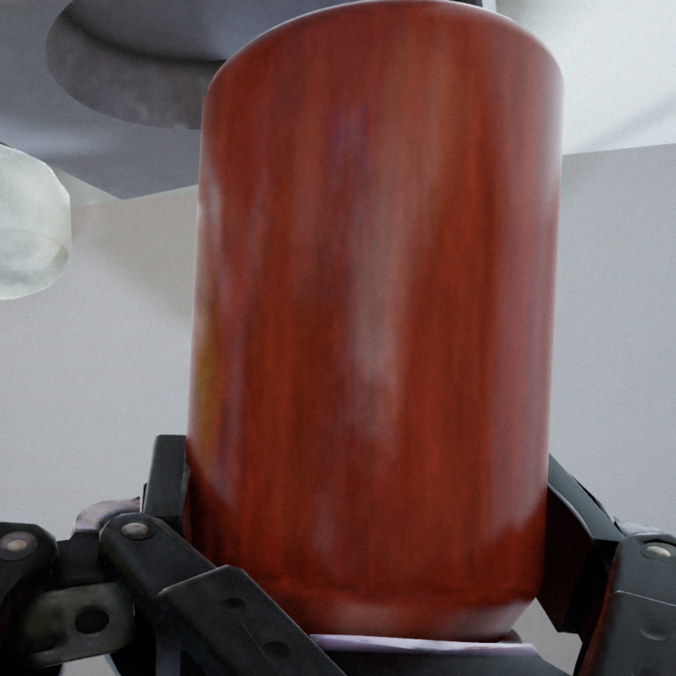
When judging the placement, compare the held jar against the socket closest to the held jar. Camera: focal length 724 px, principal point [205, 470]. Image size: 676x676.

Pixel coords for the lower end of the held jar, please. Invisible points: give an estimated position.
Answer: [374, 100]
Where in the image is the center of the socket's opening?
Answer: [219, 60]
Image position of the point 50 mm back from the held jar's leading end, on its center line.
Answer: [363, 338]
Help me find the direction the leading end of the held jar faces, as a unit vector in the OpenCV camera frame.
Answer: [0.05, -1.00, 0.01]
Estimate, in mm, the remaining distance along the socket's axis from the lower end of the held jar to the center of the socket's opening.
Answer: 11.3 mm
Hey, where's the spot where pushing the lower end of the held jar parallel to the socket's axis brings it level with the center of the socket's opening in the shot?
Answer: [372, 44]
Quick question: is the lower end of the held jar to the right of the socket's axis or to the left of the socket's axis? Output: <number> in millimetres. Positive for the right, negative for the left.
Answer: 31.9
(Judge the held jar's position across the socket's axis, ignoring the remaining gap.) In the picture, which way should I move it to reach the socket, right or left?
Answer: left
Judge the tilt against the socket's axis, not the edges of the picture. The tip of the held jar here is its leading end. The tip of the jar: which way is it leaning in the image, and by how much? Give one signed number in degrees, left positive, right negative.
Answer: -5°
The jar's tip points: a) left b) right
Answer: b
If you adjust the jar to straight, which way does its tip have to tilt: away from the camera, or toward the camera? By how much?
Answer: Toward the camera, 5 degrees
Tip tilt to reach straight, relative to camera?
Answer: 5° toward the camera.
